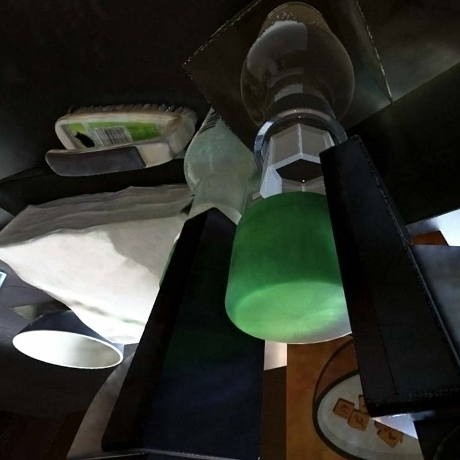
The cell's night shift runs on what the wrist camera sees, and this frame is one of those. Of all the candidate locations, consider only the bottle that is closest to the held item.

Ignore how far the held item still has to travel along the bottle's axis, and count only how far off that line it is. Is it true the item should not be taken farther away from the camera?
Yes
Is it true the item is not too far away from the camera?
No
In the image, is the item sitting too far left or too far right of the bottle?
Left
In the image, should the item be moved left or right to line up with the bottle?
Right
